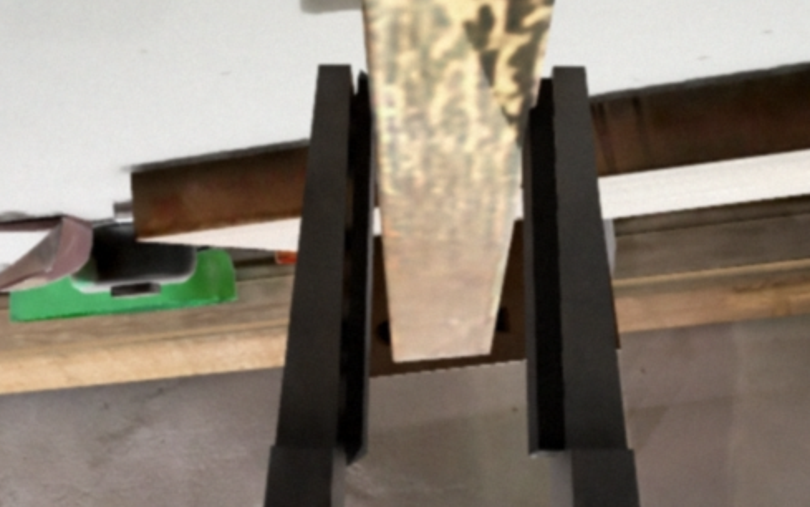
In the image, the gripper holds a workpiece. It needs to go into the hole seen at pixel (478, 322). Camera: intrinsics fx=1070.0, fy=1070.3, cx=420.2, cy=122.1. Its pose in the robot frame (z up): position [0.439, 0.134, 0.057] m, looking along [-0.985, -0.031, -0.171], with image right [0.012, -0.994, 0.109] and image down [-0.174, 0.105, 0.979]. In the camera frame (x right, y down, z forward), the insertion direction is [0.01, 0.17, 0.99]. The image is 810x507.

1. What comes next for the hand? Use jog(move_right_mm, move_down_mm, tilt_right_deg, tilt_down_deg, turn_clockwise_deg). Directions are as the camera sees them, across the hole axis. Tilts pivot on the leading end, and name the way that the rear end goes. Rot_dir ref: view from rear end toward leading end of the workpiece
jog(17.5, -1.8, -1, 19, -1)
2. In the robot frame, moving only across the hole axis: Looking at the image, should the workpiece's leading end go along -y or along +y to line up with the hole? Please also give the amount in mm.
-y, 18 mm
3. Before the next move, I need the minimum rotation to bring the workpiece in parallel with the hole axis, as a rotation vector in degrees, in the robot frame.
[0, -19, 3]
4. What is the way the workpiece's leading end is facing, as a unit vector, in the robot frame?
[-0.95, 0.02, 0.32]
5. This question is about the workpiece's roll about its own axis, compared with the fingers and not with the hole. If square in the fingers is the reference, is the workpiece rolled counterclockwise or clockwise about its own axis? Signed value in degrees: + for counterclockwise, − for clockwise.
6
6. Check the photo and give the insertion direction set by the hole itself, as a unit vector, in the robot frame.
[-1.00, -0.02, 0.00]
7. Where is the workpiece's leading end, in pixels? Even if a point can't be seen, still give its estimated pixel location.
(440, 345)
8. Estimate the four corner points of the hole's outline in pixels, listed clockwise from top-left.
(447, 313), (507, 306), (510, 332), (450, 339)
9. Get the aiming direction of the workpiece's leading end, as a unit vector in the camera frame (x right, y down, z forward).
[0.00, 0.48, 0.88]
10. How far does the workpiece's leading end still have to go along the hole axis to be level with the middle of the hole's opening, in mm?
Can't tell exactly from nearly end-on: about 204 to 250 mm. A side view would help.
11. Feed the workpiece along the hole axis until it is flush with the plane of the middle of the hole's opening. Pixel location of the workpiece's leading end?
(437, 327)
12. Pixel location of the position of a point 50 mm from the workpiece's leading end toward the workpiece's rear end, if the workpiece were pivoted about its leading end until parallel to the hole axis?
(442, 356)
